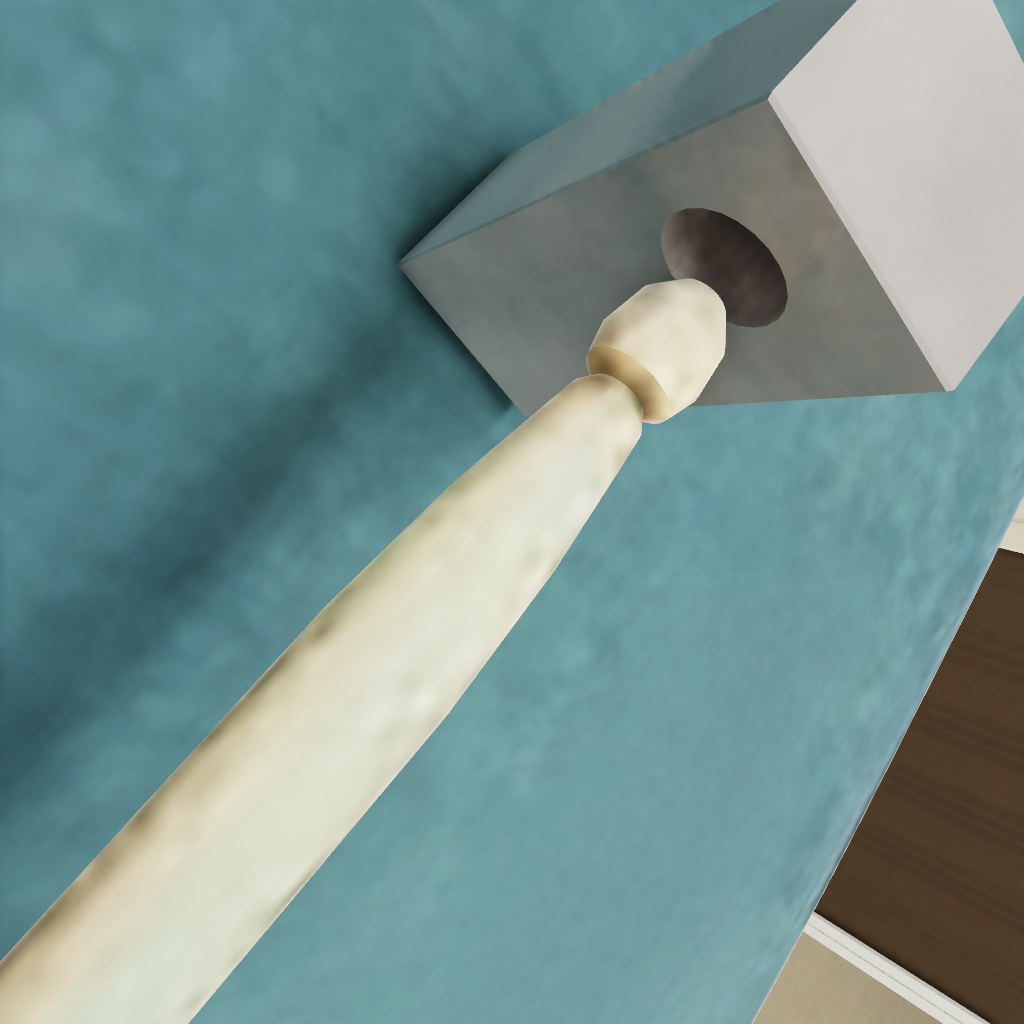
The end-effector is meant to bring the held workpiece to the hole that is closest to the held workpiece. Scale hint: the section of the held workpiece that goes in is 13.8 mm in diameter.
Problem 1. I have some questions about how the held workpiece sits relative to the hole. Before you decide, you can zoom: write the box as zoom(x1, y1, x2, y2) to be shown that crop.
zoom(380, 110, 870, 600)
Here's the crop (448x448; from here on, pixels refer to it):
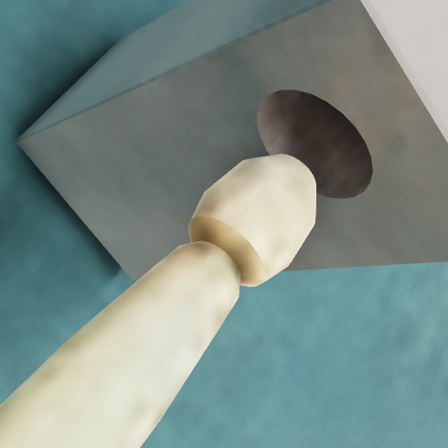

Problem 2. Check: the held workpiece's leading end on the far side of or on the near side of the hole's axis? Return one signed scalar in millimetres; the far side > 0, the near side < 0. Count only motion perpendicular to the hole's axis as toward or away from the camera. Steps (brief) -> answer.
Leading end at (300,167), hole at (312,146)
Gap along the axis ≈ 1.1 mm
Pushed straight in, it lands at (305,161)
Its miss has a component of 16.2 px to the far side
Scale that way ≈ 4.7 px/mm
Offset = 16.2 / 4.7 = 3.4 mm
=> 3.4

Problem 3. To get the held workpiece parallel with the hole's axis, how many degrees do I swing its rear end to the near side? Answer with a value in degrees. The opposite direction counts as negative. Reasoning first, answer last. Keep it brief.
Leading end at (300,167)
30 mm back along its center line: (155,332)
If it were straight, that would be at (154,333)
The difference has a component of 0.9 px to the near side
At about 2.88 px/mm, that's 0.9 / 2.88 = 0.3 mm
Its rear end leans asin(0.3 / 30) = 1° that way, so its leading end points to the far side
=> -1

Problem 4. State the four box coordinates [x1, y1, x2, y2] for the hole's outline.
[256, 89, 372, 198]

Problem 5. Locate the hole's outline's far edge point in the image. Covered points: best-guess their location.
(287,175)

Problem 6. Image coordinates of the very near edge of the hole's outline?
(342,112)

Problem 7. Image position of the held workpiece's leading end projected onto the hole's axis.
(307,152)

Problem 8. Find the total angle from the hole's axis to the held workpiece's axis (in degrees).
1°
